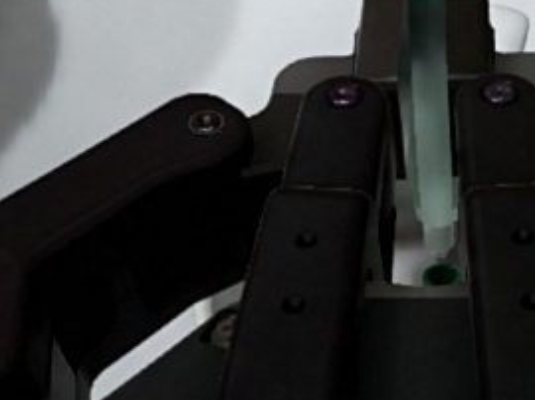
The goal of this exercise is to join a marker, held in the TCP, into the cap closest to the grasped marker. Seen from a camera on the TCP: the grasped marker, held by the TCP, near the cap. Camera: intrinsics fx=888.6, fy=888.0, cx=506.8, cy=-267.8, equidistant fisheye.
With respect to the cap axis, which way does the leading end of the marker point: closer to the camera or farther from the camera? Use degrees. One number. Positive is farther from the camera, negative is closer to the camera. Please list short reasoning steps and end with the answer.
If it were straight, the marker would be seen about 41° from end-on
It's seen about 33° from end-on
Its rear end leans 41 - 33 = 8° closer to the camera, so its leading end points farther from the camera
So: 8
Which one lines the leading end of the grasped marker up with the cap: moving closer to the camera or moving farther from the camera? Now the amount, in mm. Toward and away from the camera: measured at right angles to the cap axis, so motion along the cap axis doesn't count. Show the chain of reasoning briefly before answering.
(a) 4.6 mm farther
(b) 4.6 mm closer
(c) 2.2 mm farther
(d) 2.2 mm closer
Leading end at (440, 260), cap at (442, 276)
Gap along the axis ≈ 9.1 mm
Pushed straight in, it lands at (441, 282)
Its miss has a component of 6.2 px closer to the camera
Scale that way ≈ 2.86 px/mm
Offset = 6.2 / 2.86 = 2.2 mm
So: c
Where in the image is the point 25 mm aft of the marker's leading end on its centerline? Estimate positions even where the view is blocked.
(437, 201)
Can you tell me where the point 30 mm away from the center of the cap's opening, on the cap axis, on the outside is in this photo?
(438, 196)
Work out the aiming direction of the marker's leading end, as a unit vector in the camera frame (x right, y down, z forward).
[-0.02, 0.92, 0.39]
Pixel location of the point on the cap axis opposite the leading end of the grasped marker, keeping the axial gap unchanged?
(441, 253)
